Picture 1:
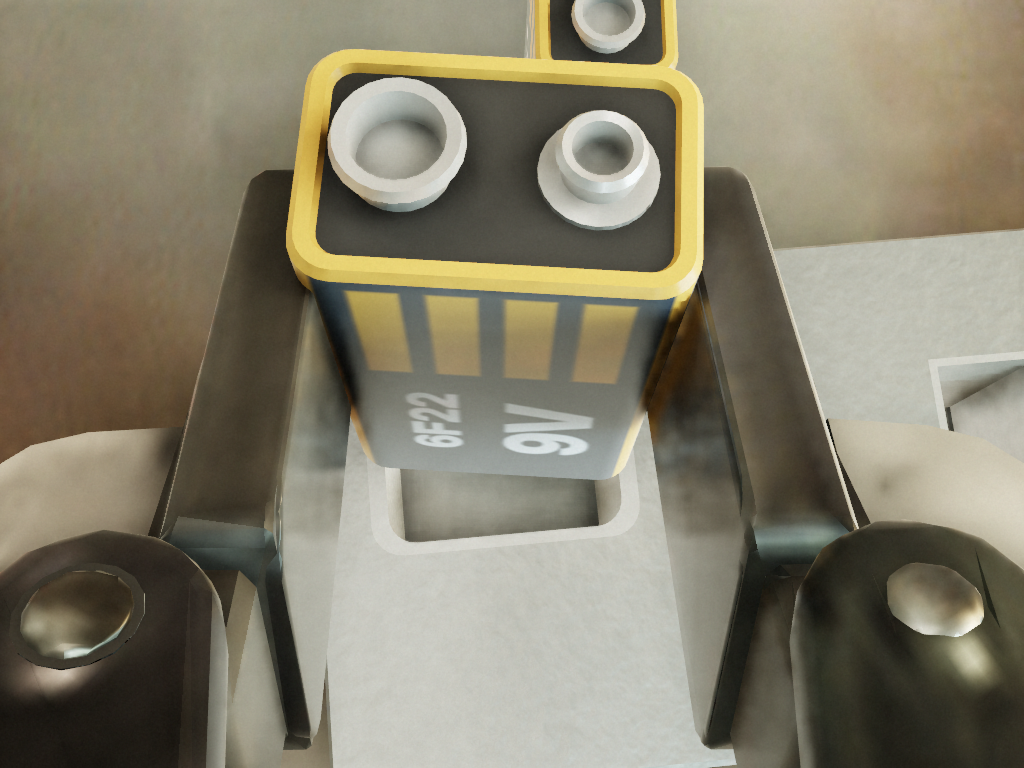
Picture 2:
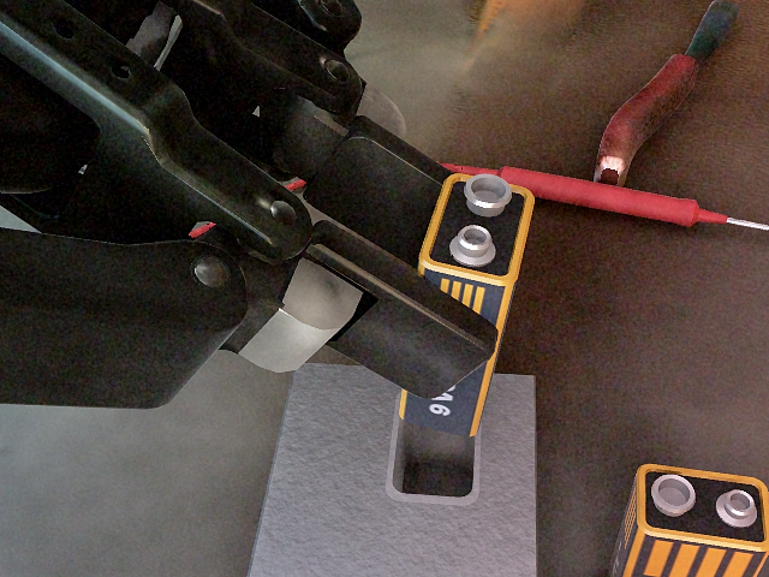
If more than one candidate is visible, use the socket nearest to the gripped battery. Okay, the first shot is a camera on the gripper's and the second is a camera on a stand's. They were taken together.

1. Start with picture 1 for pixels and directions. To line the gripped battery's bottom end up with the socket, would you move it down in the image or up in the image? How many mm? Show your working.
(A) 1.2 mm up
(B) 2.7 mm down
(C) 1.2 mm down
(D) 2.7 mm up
Leading end at (498, 393), socket at (500, 457)
Gap along the axis ≈ 22.4 mm
Pushed straight in, it lands at (496, 434)
Its miss has a component of 22.9 px up in the image
Scale that way ≈ 8.45 px/mm
Offset = 22.9 / 8.45 = 2.7 mm
Answer: B
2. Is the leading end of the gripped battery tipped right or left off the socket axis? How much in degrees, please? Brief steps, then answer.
Leading end at (498, 393)
30 mm back along its center line: (499, 264)
If it were straight, that would be at (501, 305)
The difference has a component of 2.9 px left
At about 13.41 px/mm, that's 2.9 / 13.41 = 0.2 mm
Its top leans asin(0.2 / 30) = 0° that way
Answer: 0°
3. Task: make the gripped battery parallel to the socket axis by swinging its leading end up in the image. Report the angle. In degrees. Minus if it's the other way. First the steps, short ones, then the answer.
Leading end at (498, 393)
30 mm back along its center line: (499, 264)
If it were straight, that would be at (501, 305)
The difference has a component of 41.7 px up in the image
At about 12.82 px/mm, that's 41.7 / 12.82 = 3.3 mm
Its top leans asin(3.3 / 30) = 6° that way, so its leading end points down in the image
Answer: 6
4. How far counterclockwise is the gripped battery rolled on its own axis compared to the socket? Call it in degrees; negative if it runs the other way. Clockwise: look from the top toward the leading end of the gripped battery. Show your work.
Across its leading end, its midline runs from (367, 385) to (630, 400)
Matched to the socket, that would run from (366, 404) to (629, 382)
So it's rolled about 9° clockwise
Answer: -9
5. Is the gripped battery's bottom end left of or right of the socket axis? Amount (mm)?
Left, 0.5 mm
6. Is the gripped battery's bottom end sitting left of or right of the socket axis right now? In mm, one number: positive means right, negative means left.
-0.5
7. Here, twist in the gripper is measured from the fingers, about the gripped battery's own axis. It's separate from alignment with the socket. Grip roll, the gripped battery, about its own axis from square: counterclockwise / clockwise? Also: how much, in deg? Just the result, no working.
Clockwise, 4°
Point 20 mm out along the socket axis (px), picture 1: (502, 425)
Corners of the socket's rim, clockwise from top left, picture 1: (379, 393), (607, 373), (624, 523), (390, 545)
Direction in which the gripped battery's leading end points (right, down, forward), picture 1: [-0.01, 0.33, 0.94]
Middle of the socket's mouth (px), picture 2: (435, 443)
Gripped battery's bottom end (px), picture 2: (448, 382)
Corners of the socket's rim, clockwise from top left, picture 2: (402, 393), (476, 398), (472, 498), (390, 492)
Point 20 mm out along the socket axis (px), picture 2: (435, 389)
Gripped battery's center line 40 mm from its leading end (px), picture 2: (475, 244)
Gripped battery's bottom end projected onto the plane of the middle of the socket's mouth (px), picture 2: (447, 443)
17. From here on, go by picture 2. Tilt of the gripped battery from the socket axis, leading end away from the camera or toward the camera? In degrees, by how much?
Away, 1°
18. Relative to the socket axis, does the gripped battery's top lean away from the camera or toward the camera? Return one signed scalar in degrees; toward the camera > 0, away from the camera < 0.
1
